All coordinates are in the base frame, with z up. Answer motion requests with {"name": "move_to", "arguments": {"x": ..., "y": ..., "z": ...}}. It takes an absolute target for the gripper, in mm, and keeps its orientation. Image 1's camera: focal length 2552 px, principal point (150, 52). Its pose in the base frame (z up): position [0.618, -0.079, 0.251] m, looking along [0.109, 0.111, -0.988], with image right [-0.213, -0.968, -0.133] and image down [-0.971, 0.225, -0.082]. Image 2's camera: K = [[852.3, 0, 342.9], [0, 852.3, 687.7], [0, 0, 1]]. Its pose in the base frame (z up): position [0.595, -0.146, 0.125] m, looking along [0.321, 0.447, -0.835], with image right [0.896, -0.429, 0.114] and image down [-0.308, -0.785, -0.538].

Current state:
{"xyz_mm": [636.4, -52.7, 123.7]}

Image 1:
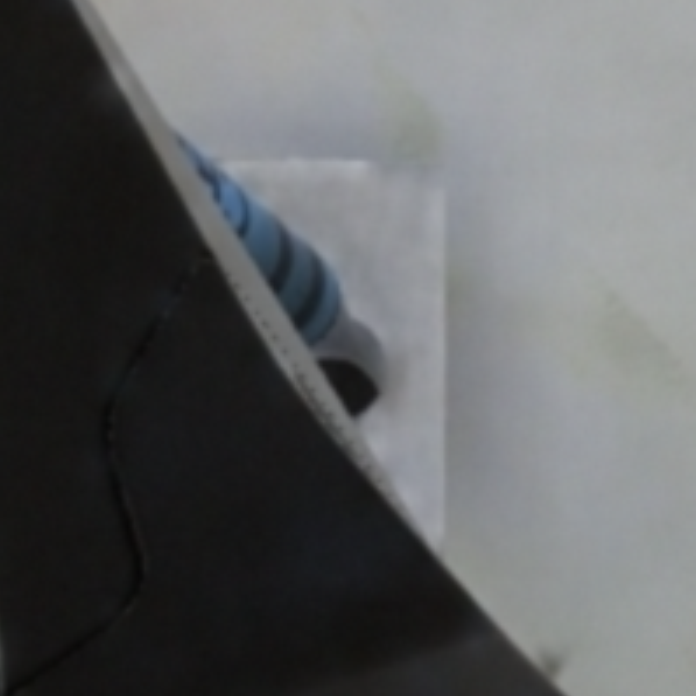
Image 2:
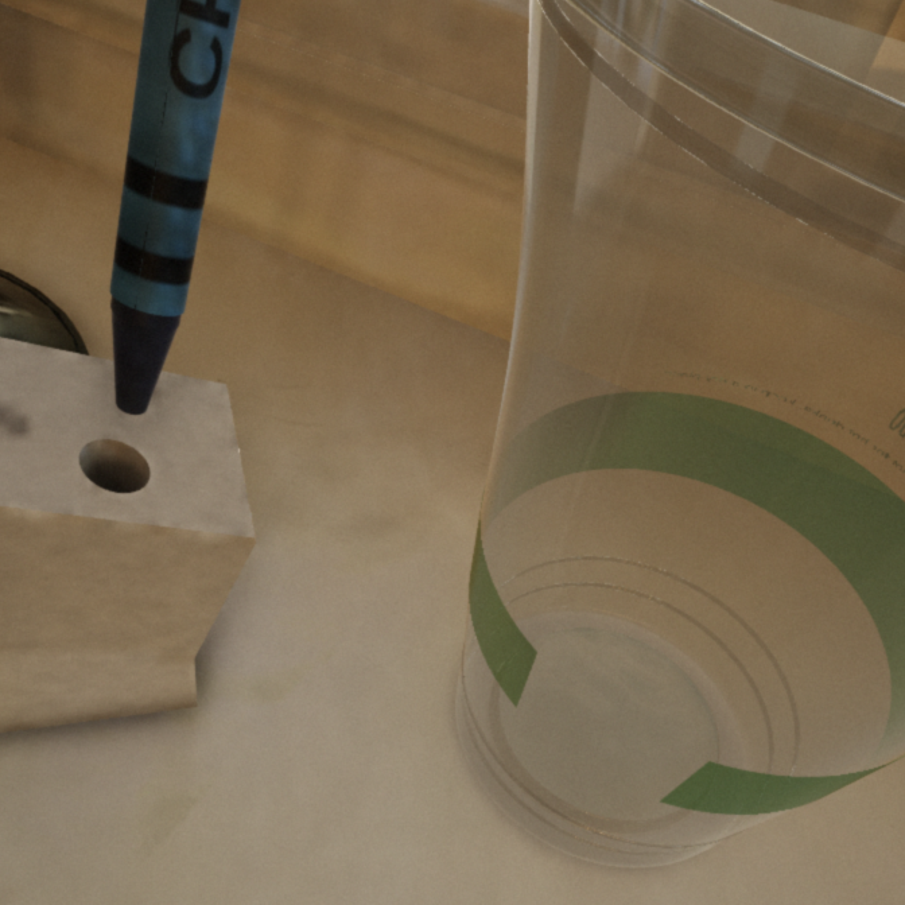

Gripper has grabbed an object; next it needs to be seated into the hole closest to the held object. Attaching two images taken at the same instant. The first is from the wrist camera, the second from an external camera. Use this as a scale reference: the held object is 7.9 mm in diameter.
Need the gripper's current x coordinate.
636.4 mm
